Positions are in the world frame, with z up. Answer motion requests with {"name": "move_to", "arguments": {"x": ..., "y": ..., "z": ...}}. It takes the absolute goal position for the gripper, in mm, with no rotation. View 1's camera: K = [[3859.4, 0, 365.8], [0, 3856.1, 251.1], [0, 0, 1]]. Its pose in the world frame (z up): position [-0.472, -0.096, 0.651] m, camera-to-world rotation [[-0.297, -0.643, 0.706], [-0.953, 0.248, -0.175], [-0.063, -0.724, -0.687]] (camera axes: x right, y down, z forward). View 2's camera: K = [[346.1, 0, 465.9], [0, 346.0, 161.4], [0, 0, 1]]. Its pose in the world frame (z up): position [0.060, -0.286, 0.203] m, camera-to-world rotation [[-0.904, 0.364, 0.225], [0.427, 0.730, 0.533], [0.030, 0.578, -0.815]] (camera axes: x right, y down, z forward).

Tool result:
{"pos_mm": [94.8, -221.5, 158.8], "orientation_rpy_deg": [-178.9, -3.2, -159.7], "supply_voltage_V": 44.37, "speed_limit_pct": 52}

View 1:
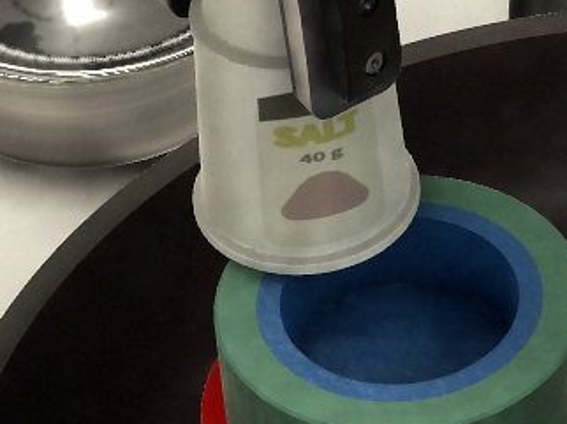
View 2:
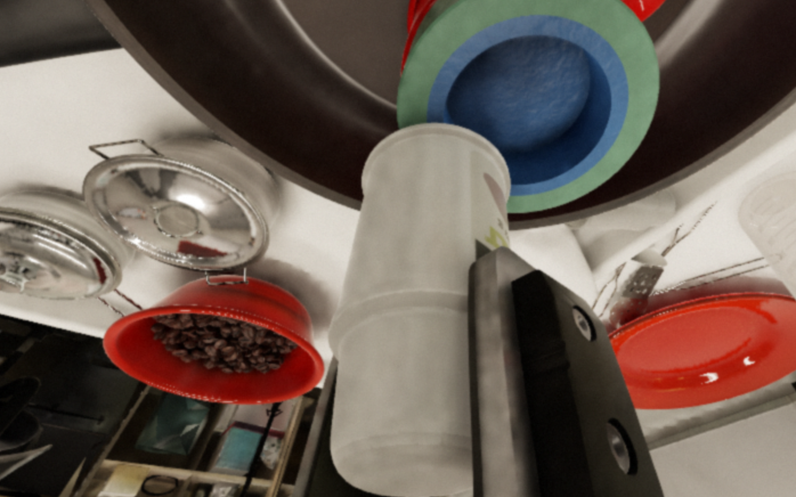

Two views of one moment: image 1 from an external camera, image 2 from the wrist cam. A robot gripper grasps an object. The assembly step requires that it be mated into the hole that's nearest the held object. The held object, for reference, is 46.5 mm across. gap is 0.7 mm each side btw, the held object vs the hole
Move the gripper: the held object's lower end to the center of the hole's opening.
{"name": "move_to", "arguments": {"x": 60.9, "y": -230.5, "z": 157.6}}
